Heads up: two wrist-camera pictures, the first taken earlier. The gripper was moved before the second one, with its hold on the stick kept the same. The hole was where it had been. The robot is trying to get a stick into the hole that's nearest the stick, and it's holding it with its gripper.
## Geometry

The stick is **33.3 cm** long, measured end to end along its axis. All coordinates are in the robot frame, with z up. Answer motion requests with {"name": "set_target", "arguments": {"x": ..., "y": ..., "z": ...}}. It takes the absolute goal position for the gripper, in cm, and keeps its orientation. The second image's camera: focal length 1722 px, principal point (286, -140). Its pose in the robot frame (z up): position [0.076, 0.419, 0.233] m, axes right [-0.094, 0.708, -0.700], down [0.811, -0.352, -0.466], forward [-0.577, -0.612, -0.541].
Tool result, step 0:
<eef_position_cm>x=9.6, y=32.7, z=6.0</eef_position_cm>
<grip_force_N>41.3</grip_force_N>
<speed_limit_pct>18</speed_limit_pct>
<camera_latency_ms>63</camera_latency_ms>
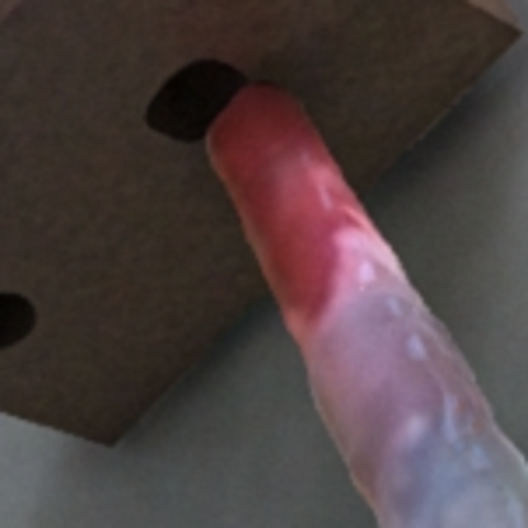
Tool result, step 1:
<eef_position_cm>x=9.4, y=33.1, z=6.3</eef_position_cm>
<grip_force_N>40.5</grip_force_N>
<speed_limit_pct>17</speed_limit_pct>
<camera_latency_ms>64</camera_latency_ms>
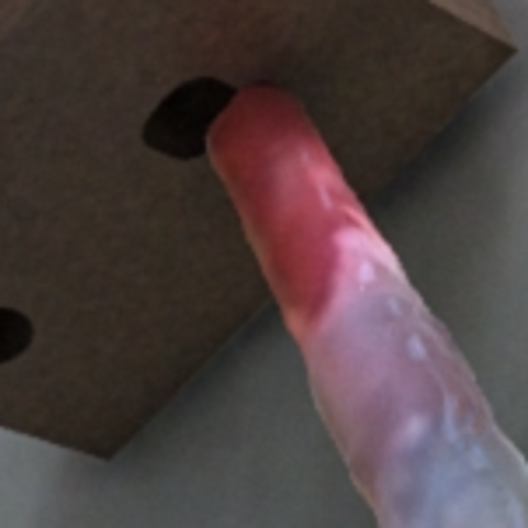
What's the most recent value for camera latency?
64 ms
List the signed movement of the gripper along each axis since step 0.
x=-0.2, y=0.4, z=0.3
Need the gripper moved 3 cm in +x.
{"name": "set_target", "arguments": {"x": 12.4, "y": 33.1, "z": 6.3}}
